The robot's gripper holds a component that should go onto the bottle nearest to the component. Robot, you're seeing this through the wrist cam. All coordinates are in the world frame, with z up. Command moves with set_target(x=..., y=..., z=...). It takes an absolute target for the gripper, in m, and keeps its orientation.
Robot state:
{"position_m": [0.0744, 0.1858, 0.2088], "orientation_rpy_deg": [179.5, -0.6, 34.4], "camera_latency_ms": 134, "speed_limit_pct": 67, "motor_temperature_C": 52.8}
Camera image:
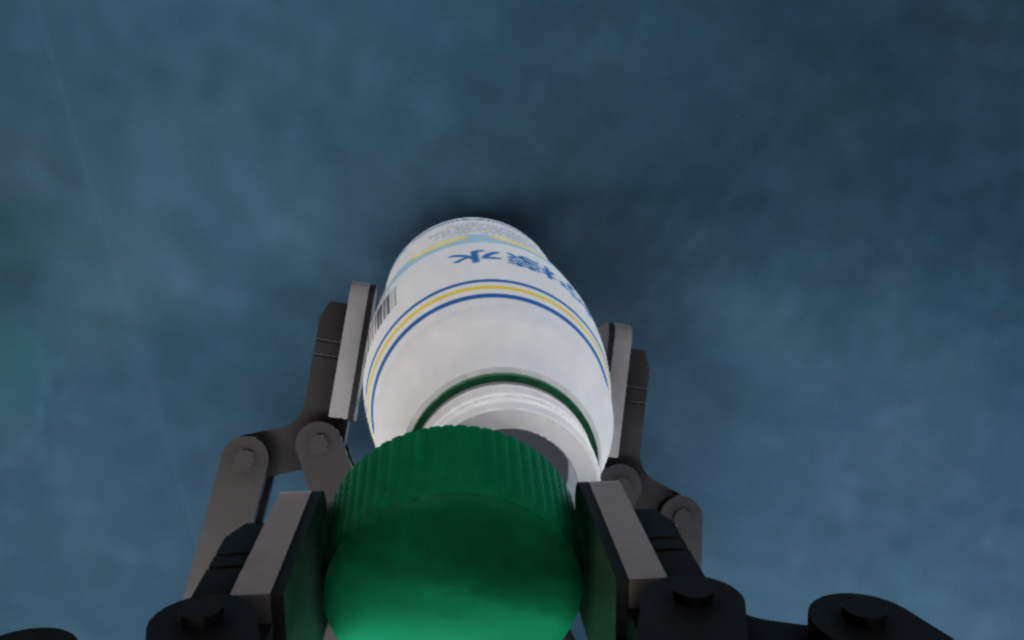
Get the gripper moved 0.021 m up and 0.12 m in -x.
set_target(x=-0.0456, y=0.1858, z=0.2298)

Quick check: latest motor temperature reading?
52.8 C
